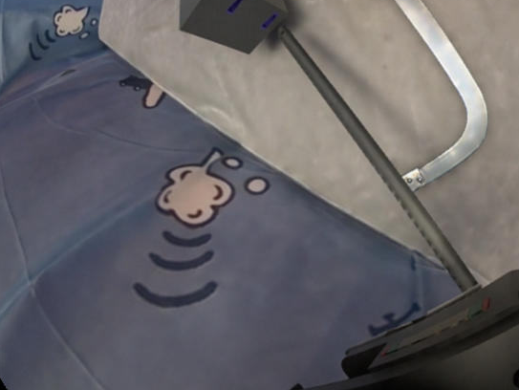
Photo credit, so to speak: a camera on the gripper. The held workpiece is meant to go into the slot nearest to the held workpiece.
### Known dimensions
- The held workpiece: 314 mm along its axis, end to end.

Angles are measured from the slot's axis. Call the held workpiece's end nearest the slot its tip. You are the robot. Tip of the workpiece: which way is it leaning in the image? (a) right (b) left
b
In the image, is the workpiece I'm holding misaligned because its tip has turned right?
No
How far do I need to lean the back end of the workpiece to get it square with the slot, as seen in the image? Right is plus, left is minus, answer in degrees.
-11.4°
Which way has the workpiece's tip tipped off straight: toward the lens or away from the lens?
Away from the lens, by 3.1°.
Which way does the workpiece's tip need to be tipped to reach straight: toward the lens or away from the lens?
Toward the lens, by 3.1°.
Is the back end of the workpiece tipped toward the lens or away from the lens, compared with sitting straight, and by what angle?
Toward the lens, 3.1°
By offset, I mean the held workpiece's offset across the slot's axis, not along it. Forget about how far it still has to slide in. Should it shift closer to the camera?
Yes
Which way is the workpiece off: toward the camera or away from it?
Away from the camera, 7.9 mm.
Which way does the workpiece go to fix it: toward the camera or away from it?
Toward the camera, 7.9 mm.
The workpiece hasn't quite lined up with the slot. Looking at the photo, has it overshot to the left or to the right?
It has overshot to the right.
